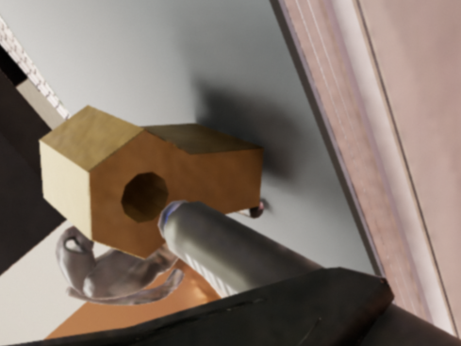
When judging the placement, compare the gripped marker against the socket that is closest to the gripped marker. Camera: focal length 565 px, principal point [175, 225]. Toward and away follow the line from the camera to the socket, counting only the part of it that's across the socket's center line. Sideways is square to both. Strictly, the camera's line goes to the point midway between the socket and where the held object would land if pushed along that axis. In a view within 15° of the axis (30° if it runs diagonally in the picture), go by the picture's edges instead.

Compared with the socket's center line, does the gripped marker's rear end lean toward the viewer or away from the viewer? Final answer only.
toward

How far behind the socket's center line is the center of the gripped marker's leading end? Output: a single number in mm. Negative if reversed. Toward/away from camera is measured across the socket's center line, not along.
-2.9

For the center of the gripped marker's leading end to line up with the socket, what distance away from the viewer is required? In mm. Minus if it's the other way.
2.9

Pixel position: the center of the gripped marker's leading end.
[177, 220]

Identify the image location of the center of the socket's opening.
[145, 197]

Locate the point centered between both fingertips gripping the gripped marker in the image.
[341, 304]

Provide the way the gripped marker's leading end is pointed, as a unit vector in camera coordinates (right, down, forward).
[-0.40, -0.27, 0.88]

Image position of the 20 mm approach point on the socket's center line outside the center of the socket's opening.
[178, 218]

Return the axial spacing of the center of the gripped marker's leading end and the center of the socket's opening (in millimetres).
24.0 mm

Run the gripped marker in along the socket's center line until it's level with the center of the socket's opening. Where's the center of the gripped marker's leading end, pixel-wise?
[137, 195]

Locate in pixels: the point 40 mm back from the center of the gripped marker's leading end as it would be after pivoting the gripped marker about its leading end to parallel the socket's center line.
[270, 280]
